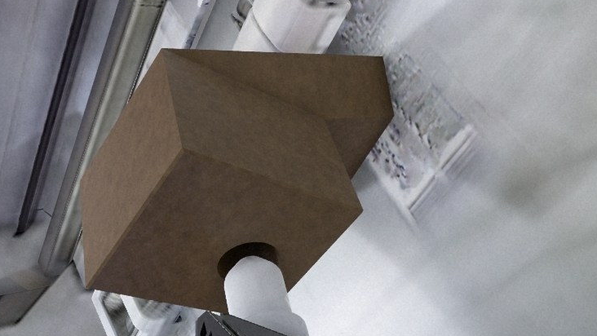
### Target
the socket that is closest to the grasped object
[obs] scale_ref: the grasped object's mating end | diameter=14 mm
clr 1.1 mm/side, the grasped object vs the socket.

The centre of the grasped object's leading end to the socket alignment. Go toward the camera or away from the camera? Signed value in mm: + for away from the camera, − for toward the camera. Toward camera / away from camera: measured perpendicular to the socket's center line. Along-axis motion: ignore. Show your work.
Leading end at [249, 263], socket at [248, 263]
Gap along the axis ≈ 5.5 mm
Pushed straight in, it lands at [245, 247]
Its miss has a component of 16.5 px toward the camera
Scale that way ≈ 2.5 px/mm
Offset = 16.5 / 2.5 = 6.6 mm
Answer: 6.6
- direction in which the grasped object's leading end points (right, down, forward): [-0.26, -0.70, 0.66]
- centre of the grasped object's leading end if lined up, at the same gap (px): [253, 279]
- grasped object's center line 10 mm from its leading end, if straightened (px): [258, 296]
